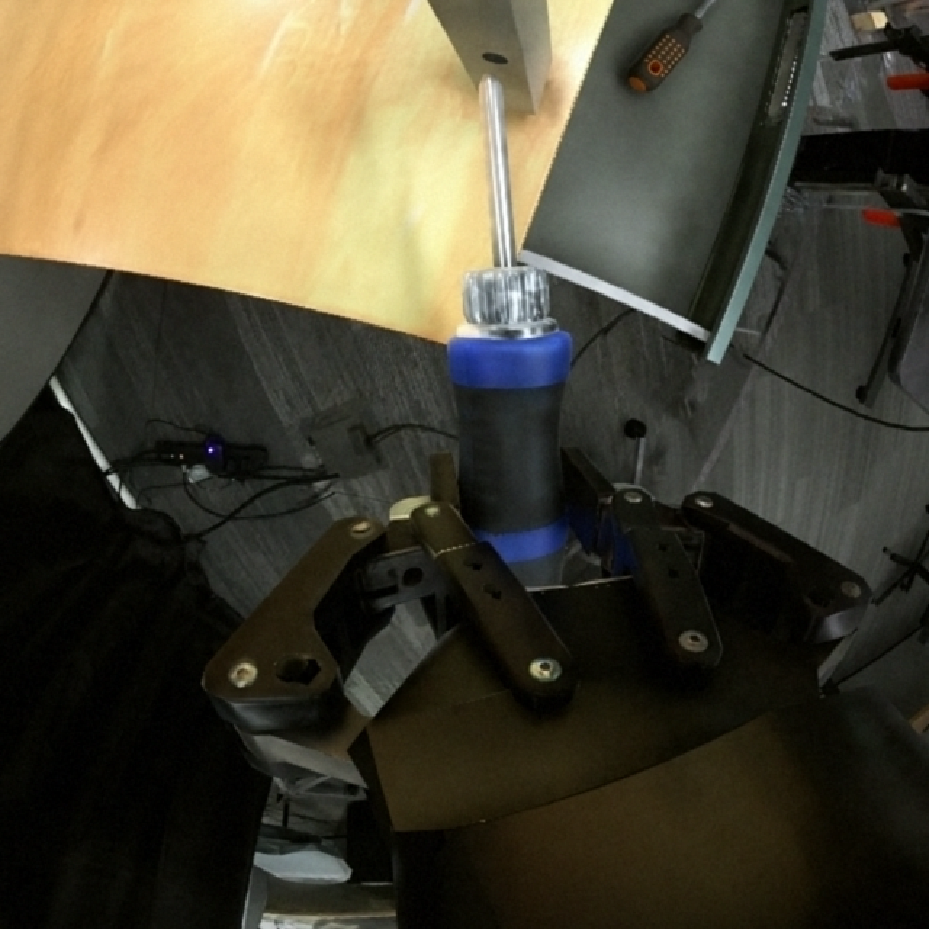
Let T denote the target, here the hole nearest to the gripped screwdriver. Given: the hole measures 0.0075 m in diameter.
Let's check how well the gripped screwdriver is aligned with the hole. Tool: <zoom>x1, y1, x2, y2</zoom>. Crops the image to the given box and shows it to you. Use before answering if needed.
<zoom>400, 20, 570, 190</zoom>
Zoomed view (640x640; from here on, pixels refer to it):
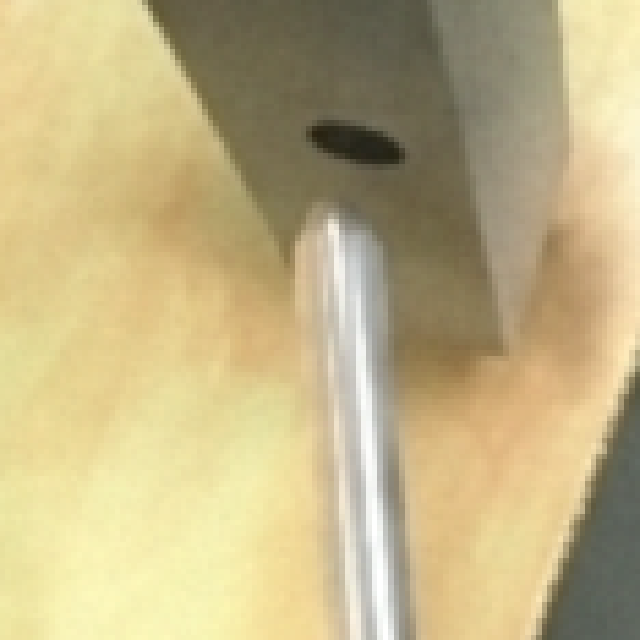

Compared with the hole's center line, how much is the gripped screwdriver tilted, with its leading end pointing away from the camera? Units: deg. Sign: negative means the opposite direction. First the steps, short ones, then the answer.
If it were straight, the gripped screwdriver would be seen about 69° from end-on
It's seen about 68° from end-on
Its back end leans 69 - 68 = 1° towards the camera, so its leading end points away from the camera
=> 1

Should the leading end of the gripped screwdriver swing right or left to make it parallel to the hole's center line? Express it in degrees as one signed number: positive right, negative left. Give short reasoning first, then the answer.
Leading end at (333, 205)
30 mm back along its center line: (363, 572)
If it were straight, that would be at (226, 560)
The difference has a component of 134.7 px right
At about 13.92 px/mm, that's 134.7 / 13.92 = 9.7 mm
Its back end leans asin(9.7 / 30) = 19° that way, so its leading end points left
=> 19

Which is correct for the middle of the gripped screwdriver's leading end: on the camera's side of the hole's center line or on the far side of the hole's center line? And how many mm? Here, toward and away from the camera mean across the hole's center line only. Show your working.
Leading end at (333, 205), hole at (355, 144)
Gap along the axis ≈ 7.0 mm
Pushed straight in, it lands at (358, 129)
Its miss has a component of 14.5 px towards the camera
Scale that way ≈ 4.82 px/mm
Offset = 14.5 / 4.82 = 3.0 mm
=> camera's side, 3.0 mm

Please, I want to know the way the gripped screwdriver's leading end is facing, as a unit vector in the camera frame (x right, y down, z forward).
[-0.07, -0.91, -0.42]

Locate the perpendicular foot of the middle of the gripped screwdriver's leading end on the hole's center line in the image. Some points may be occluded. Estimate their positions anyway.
(332, 219)
